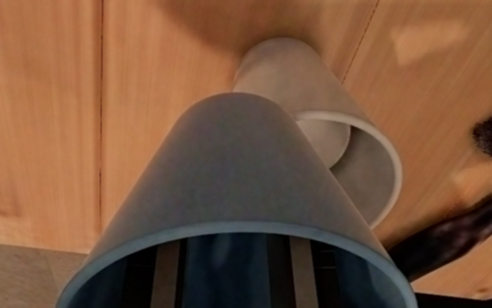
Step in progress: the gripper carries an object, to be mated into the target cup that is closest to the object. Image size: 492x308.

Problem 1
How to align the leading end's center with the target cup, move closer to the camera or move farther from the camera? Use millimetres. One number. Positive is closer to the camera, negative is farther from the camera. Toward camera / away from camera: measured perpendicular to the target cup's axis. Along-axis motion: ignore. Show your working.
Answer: Leading end at (235, 147), target cup at (300, 197)
Gap along the axis ≈ 4.8 mm
Pushed straight in, it lands at (235, 139)
Its miss has a component of 63.3 px closer to the camera
Scale that way ≈ 1.68 px/mm
Offset = 63.3 / 1.68 = 37.7 mm
=> -37.7
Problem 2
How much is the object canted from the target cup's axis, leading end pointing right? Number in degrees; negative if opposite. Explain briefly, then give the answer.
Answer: Leading end at (235, 147)
50 mm back along its center line: (236, 247)
If it were straight, that would be at (236, 255)
The difference has a component of 1.0 px right
At about 3.36 px/mm, that's 1.0 / 3.36 = 0.3 mm
Its back end leans asin(0.3 / 50) = 0° that way
=> 0
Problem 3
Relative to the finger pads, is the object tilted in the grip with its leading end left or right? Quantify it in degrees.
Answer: 2 degrees right
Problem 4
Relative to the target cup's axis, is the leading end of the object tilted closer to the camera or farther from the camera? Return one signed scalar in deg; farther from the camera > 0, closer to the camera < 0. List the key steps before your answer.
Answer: Leading end at (235, 147)
50 mm back along its center line: (236, 247)
If it were straight, that would be at (236, 255)
The difference has a component of 7.2 px closer to the camera
At about 2.03 px/mm, that's 7.2 / 2.03 = 3.5 mm
Its back end leans asin(3.5 / 50) = 4° that way, so its leading end points farther from the camera
=> 4
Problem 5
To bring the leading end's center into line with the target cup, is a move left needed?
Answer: no
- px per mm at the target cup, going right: 2.2
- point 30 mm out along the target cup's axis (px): (310, 251)
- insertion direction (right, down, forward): [-0.03, -0.66, 0.75]
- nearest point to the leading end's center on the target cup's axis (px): (301, 204)
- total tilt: 4 degrees
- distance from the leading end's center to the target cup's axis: 45.4 mm
